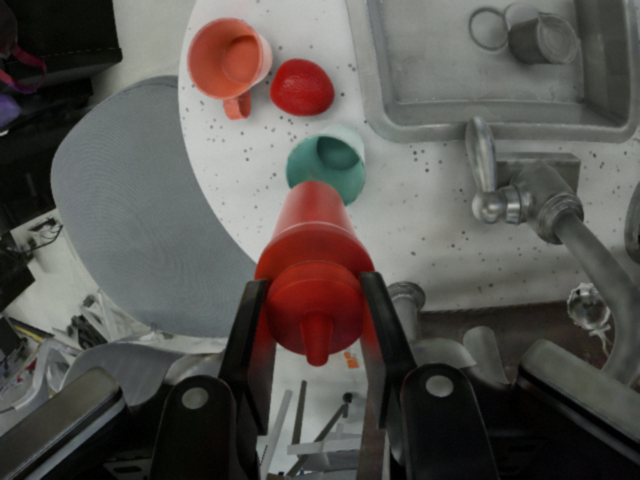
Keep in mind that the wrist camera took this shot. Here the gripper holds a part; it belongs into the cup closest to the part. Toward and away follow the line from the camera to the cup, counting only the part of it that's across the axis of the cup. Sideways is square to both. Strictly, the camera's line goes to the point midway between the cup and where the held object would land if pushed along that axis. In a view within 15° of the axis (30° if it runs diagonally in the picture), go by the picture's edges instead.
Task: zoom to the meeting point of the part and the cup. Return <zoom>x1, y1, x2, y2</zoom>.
<zoom>170, 100, 460, 390</zoom>
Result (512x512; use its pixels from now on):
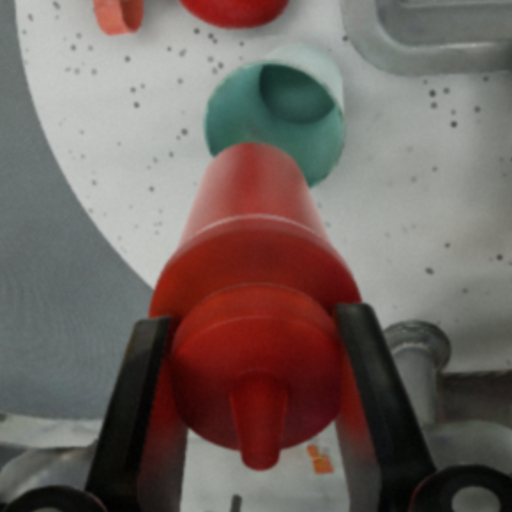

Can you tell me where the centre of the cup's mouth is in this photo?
(272, 131)

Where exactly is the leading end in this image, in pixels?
(253, 192)

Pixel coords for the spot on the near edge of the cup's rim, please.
(304, 72)

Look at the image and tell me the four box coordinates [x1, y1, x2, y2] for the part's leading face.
[200, 141, 305, 240]

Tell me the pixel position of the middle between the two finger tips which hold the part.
(257, 359)

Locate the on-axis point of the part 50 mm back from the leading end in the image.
(254, 269)

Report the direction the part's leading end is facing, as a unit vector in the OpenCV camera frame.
[-0.03, -0.41, 0.91]

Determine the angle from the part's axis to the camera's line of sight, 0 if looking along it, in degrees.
18.7°

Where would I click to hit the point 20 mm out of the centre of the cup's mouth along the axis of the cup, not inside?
(260, 152)

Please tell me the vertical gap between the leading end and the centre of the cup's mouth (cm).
2.90 cm

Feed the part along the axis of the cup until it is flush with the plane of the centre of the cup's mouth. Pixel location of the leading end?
(270, 157)

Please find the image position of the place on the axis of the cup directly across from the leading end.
(254, 163)

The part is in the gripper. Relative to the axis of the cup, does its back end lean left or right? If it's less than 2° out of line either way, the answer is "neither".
right

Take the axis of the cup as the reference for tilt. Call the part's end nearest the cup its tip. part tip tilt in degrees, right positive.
-8.4

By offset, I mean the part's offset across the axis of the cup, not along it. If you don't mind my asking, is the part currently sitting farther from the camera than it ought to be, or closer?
farther

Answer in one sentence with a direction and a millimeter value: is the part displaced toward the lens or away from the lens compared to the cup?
It is displaced 8.6 mm away from the lens.

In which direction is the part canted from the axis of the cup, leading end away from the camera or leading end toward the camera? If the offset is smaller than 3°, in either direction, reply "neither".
away

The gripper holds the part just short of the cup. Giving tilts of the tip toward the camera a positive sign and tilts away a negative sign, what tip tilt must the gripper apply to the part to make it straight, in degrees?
+11.3°
